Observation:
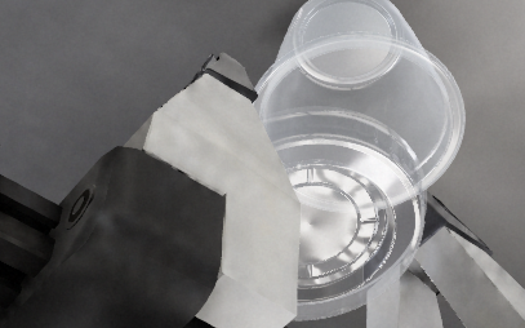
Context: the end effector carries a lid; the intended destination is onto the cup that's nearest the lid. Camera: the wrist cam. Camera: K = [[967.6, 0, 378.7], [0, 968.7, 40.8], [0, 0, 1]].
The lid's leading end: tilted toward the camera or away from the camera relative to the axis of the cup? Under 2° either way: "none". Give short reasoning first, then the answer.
Leading end at [307, 210]
10 mm back along its center line: [312, 242]
If it were straight, that would be at [308, 246]
The difference has a component of 2.7 px toward the camera
At about 4.05 px/mm, that's 2.7 / 4.05 = 0.7 mm
Its back end leans asin(0.7 / 10) = 4° that way, so its leading end points away from the camera
So: Away

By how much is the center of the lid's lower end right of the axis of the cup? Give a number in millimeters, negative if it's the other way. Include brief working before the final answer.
Leading end at [307, 210], cup at [356, 130]
Gap along the axis ≈ 9.8 mm
Pushed straight on, it lands at [307, 178]
Its miss has a component of 52.1 px left
Scale that way ≈ 5.01 px/mm
Offset = 52.1 / 5.01 = 10.4 mm
So: -10.4

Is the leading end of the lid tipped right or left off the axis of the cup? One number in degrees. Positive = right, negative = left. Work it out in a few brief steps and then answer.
Leading end at [307, 210]
10 mm back along its center line: [312, 242]
If it were straight, that would be at [308, 246]
The difference has a component of 4.6 px right
At about 5.42 px/mm, that's 4.6 / 5.42 = 0.8 mm
Its back end leans asin(0.8 / 10) = 5° that way, so its leading end points left
So: -5

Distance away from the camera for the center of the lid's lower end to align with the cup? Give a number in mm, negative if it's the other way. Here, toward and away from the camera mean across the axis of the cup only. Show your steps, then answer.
Leading end at [307, 210], cup at [356, 130]
Gap along the axis ≈ 9.8 mm
Pushed straight on, it lands at [307, 178]
Its miss has a component of 44.4 px away from the camera
Scale that way ≈ 3.99 px/mm
Offset = 44.4 / 3.99 = 11.1 mm
So: -11.1

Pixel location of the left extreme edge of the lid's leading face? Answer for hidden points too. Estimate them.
[184, 225]

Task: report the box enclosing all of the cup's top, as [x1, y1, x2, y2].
[246, 36, 464, 214]

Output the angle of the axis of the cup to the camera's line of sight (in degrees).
36°

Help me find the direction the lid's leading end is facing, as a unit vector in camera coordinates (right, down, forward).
[-0.16, -0.45, 0.88]
